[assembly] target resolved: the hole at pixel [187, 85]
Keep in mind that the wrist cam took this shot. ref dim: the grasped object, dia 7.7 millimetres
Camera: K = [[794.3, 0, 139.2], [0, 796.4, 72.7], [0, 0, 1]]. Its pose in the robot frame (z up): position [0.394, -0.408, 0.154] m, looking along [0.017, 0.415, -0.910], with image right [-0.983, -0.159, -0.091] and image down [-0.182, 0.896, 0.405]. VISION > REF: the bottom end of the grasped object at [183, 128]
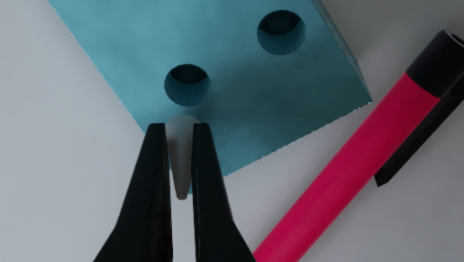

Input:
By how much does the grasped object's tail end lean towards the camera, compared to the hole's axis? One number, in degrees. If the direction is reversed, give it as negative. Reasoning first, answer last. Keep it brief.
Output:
Leading end at [183, 128]
10 mm back along its center line: [182, 162]
If it were straight, that would be at [181, 151]
The difference has a component of 11.5 px away from the camera
At about 4.35 px/mm, that's 11.5 / 4.35 = 2.6 mm
Its tail end leans asin(2.6 / 10) = 15° that way, so its leading end points towards the camera
So: -15
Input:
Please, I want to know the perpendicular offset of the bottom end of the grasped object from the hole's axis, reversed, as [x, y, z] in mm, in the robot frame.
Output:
[0.9, -7.9, 0.0]
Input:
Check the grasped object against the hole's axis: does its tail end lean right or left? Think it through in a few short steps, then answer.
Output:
Leading end at [183, 128]
10 mm back along its center line: [182, 162]
If it were straight, that would be at [181, 151]
The difference has a component of 1.8 px right
At about 5.0 px/mm, that's 1.8 / 5.0 = 0.4 mm
Its tail end leans asin(0.4 / 10) = 2° that way, so its leading end points left
So: right
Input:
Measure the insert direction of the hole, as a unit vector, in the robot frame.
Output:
[0.00, 0.00, -1.00]
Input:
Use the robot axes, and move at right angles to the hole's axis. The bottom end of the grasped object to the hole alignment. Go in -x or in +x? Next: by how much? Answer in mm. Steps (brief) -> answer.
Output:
Move right ≈ 0.0 mm, along [-0.99, -0.11, 0.00]
Move away from the camera ≈ -8.0 mm, along [-0.11, 0.99, 0.00]
x: 0.0 × -0.99 + -8.0 × -0.11 = 0.9 mm
So: +x, 0.9 mm
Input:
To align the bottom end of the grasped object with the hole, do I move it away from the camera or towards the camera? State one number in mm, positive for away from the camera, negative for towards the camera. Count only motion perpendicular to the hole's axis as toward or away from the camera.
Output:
-8.0
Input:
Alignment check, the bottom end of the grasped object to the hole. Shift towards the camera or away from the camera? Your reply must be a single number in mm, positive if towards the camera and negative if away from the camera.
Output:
8.0
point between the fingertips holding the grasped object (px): [186, 170]
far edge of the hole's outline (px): [185, 106]
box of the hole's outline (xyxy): [164, 64, 210, 106]
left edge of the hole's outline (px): [163, 83]
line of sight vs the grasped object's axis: 43°
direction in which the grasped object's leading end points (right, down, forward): [0.07, -0.63, 0.77]
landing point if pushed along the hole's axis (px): [184, 119]
